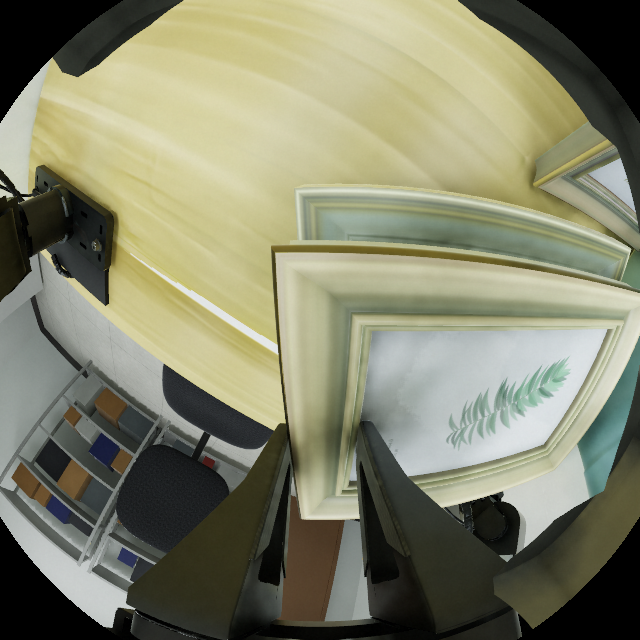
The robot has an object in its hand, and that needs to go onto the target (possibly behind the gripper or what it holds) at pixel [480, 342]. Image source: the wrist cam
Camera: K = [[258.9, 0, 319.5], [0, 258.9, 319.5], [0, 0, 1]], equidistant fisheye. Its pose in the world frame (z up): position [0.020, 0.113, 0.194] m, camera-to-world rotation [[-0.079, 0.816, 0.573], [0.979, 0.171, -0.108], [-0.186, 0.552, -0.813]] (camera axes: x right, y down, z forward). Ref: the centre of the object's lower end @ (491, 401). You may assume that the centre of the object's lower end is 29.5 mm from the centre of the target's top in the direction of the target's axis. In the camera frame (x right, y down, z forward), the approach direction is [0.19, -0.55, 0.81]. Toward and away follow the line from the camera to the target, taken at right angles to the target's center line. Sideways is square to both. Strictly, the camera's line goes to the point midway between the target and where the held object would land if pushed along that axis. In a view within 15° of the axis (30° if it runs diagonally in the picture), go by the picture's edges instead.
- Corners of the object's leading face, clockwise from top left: (290, 240), (625, 283), (542, 449), (304, 487)
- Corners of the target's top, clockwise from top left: (292, 187), (632, 248), (545, 416), (311, 410)
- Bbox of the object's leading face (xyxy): [290, 240, 625, 487]
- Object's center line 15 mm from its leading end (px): (505, 422)
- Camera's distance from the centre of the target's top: 14.8 cm
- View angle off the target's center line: 44 degrees
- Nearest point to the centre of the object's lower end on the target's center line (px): (497, 381)
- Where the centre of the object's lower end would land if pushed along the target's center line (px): (477, 361)
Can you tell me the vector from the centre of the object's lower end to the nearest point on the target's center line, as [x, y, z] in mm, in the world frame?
[-13.7, -5.0, 0.0]
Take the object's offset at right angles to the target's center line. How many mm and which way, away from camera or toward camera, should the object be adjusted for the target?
13.3 mm toward the camera.
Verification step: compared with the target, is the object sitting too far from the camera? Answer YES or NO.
YES
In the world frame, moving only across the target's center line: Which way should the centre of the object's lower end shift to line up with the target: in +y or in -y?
-y
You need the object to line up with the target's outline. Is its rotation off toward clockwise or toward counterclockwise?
It's off toward clockwise.
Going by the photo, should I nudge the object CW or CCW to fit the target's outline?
Nudge it 2° CCW.
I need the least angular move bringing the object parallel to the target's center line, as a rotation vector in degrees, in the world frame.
[9, 9, 0]
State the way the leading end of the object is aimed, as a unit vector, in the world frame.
[0.15, -0.16, -0.97]
